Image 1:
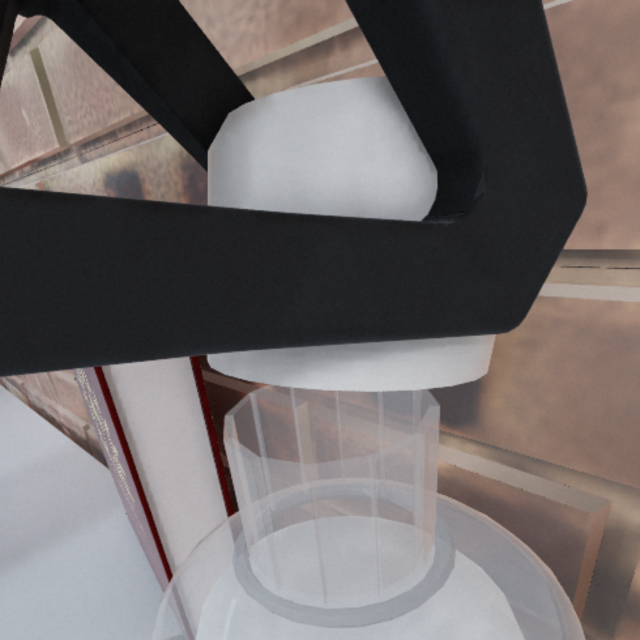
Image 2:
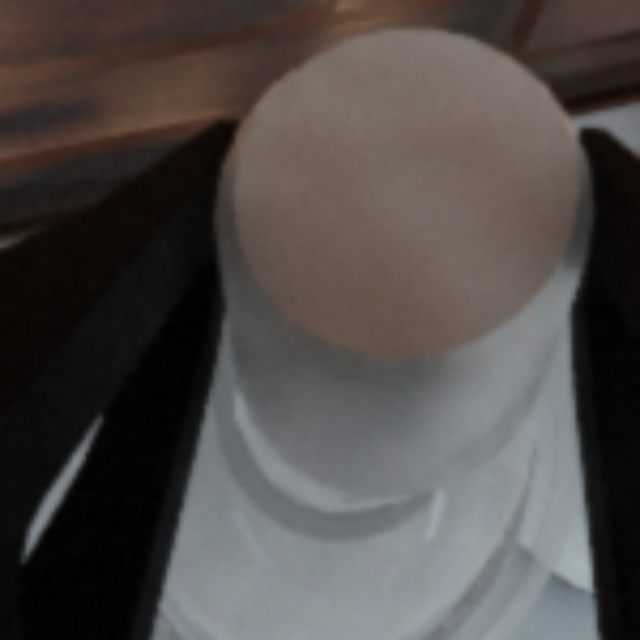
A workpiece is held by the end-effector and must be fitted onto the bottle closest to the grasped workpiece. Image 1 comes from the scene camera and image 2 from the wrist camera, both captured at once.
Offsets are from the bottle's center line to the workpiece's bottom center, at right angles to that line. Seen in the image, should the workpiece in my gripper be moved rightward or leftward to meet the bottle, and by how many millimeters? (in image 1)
Leftward, 3.0 mm
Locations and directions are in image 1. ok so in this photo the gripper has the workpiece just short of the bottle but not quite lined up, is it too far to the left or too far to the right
too far to the right
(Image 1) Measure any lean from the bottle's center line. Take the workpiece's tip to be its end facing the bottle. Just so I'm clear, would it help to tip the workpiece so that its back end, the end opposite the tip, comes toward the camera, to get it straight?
Yes
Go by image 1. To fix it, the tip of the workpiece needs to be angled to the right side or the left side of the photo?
It needs to be angled to the right side.
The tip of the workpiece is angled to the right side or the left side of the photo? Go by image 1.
It is angled to the left side.
